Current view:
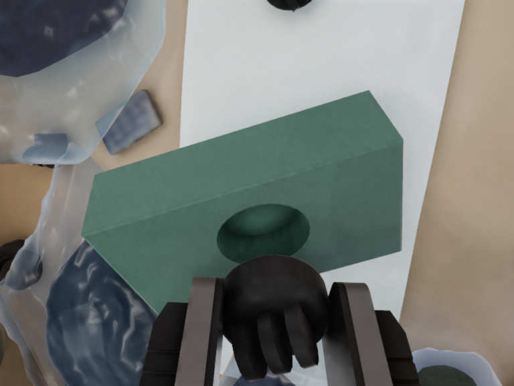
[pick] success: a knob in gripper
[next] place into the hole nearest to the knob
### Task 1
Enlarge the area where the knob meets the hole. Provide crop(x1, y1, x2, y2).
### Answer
crop(140, 126, 400, 386)
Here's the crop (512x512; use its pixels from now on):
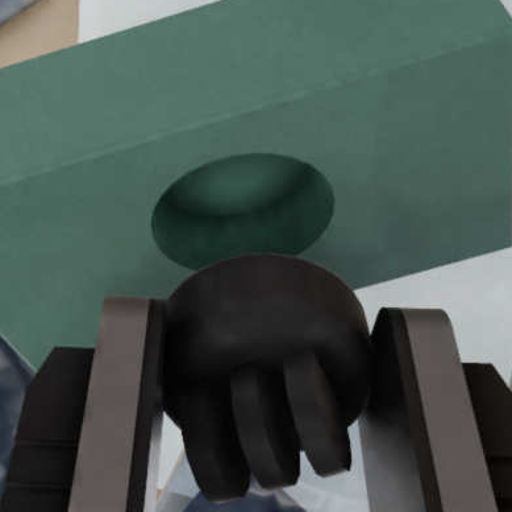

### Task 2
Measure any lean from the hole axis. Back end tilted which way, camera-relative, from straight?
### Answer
Toward the camera.

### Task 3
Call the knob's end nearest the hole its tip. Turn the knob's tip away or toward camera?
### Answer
toward

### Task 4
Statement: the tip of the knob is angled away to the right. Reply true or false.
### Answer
true

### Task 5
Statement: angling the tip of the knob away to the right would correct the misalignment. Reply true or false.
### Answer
false

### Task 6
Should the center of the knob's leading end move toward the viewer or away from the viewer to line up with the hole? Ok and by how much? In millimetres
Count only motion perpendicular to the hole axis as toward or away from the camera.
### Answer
1.6 mm away

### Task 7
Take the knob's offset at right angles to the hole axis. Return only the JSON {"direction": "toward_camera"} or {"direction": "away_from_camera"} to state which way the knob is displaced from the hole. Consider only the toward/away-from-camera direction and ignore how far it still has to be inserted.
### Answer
{"direction": "toward_camera"}

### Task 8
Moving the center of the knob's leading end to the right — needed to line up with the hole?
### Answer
yes
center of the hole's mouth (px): (243, 218)
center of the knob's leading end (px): (261, 331)
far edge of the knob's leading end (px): (273, 400)
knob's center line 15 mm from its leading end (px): (266, 430)
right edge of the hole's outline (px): (335, 200)
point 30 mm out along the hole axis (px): (282, 409)
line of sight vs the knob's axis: 46°
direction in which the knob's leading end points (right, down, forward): [0.00, -0.52, 0.86]
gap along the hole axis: 19.9 mm
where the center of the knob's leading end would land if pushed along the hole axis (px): (238, 212)
